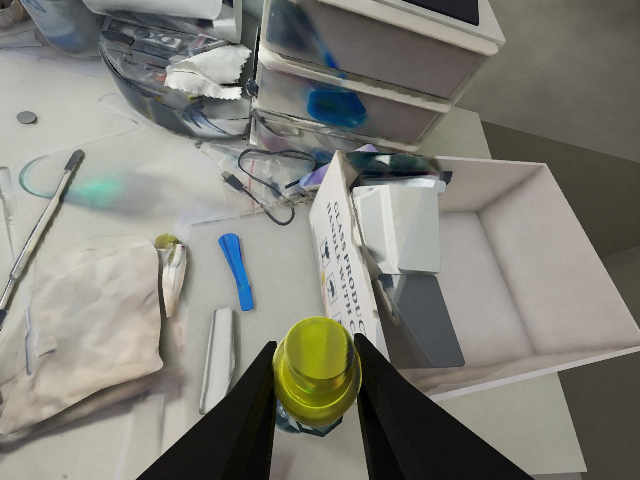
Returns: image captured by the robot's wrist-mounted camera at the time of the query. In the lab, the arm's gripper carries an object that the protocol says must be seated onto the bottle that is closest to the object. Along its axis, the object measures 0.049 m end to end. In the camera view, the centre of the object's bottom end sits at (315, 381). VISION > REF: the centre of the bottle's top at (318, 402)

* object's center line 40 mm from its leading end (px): (318, 356)
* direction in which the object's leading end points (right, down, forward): [-0.03, 0.56, 0.83]
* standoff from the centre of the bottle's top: 10.8 mm
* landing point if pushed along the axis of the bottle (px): (308, 381)
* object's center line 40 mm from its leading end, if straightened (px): (354, 382)

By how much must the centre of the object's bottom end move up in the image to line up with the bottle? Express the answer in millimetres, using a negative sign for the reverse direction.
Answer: -7.5

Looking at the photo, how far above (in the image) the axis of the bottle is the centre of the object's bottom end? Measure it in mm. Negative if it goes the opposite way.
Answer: +7.5

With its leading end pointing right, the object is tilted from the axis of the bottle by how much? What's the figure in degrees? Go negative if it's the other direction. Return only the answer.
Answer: +13

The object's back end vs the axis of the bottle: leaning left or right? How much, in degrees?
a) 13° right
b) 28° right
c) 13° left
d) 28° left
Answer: c

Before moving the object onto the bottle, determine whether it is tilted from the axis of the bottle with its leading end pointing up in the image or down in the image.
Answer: down

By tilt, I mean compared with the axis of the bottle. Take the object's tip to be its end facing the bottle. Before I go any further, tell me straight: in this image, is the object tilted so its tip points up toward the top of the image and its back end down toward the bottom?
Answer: No
